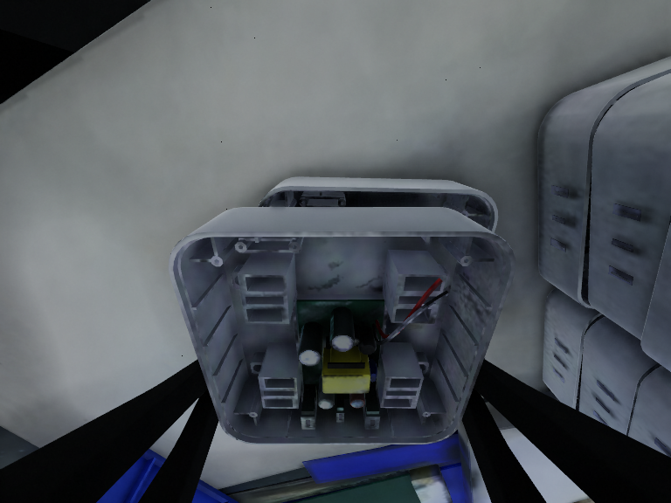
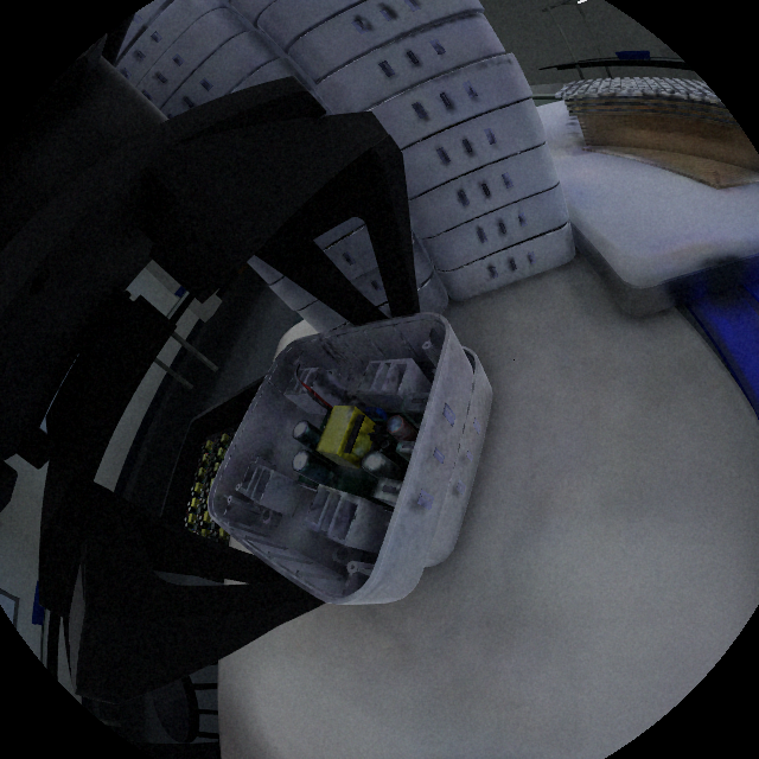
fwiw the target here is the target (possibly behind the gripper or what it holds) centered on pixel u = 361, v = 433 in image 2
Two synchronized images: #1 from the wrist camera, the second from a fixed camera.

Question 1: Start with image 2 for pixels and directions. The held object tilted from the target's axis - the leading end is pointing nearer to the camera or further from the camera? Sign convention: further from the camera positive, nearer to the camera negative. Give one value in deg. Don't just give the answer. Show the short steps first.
Leading end at (344, 455)
20 mm back along its center line: (310, 432)
If it were straight, that would be at (310, 432)
The difference has a component of 0.1 px nearer to the camera
At about 1.67 px/mm, that's 0.1 / 1.67 = 0.1 mm
Its rear end leans asin(0.1 / 20) = 0° that way
Final answer: 0
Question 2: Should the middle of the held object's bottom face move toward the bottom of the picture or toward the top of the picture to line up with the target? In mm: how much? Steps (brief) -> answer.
Leading end at (344, 455), target at (361, 433)
Gap along the axis ≈ 9.0 mm
Pushed straight on, it lands at (357, 463)
Its miss has a component of 26.7 px toward the bottom of the picture
Scale that way ≈ 2.31 px/mm
Offset = 26.7 / 2.31 = 11.6 mm
Final answer: 11.6 mm up
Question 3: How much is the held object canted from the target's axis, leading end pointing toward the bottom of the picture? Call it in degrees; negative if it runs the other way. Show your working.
Leading end at (344, 455)
20 mm back along its center line: (310, 432)
If it were straight, that would be at (310, 432)
The difference has a component of 0.4 px toward the bottom of the picture
At about 2.78 px/mm, that's 0.4 / 2.78 = 0.1 mm
Its rear end leans asin(0.1 / 20) = 0° that way
Final answer: 0
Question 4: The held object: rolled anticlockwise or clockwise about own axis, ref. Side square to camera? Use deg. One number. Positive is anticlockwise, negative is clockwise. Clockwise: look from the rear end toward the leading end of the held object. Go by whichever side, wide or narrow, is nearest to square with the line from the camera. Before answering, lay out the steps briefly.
Across its leading end, its midline runs from (302, 563) to (381, 361)
Square to the camera, that would run from (283, 547) to (404, 362)
So it's rolled about 17° anticlockwise
Final answer: +17
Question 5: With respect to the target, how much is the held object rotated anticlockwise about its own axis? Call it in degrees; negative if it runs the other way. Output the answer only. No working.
+1
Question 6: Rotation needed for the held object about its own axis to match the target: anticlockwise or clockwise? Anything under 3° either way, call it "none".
none
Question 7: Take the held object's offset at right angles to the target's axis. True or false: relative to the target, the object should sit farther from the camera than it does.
True
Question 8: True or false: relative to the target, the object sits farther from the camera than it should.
False
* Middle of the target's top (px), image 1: (370, 294)
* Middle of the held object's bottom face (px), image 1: (339, 316)
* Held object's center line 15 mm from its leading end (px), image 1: (340, 343)
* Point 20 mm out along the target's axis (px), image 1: (378, 326)
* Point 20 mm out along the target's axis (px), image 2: (332, 410)
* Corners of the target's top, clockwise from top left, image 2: (331, 356), (484, 342), (420, 575), (261, 502)
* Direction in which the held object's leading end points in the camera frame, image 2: [0.53, 0.56, 0.64]
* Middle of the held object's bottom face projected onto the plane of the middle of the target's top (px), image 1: (339, 302)
